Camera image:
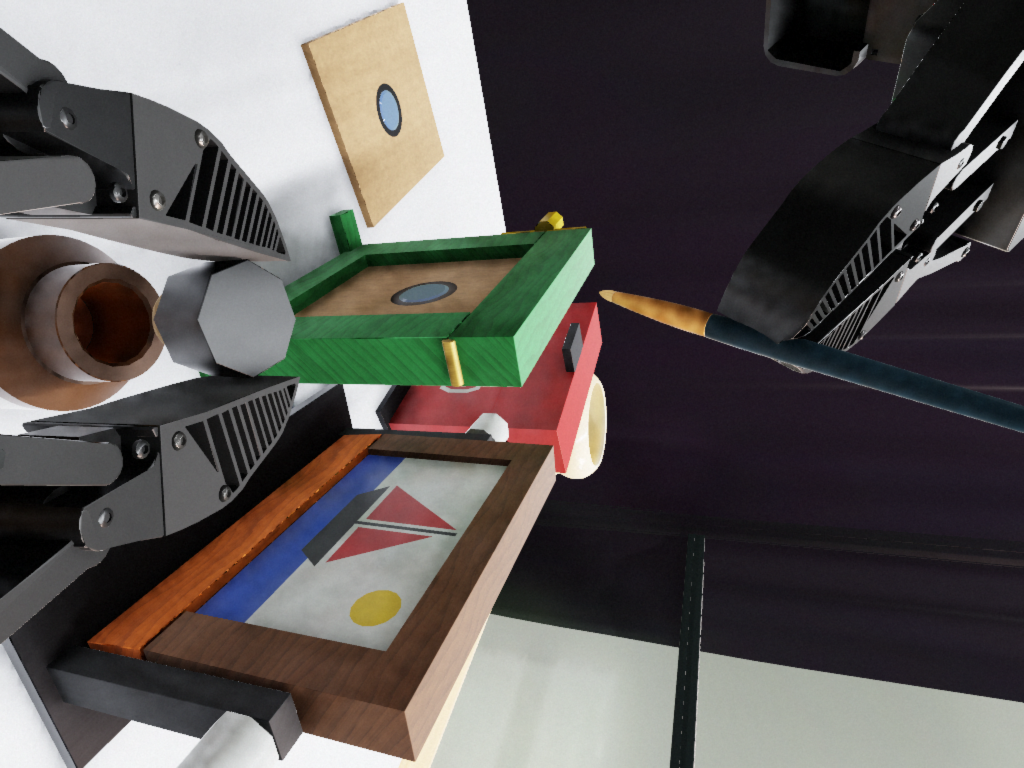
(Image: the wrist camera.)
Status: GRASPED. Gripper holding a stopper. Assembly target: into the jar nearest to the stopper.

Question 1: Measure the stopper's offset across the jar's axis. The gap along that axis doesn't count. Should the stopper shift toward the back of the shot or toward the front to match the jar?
Toward the front
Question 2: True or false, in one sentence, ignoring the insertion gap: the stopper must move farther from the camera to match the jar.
False, it must not move farther from the camera.
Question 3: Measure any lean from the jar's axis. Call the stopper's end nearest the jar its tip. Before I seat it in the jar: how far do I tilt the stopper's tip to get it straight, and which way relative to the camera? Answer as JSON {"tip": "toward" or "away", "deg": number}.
{"tip": "toward", "deg": 7.9}
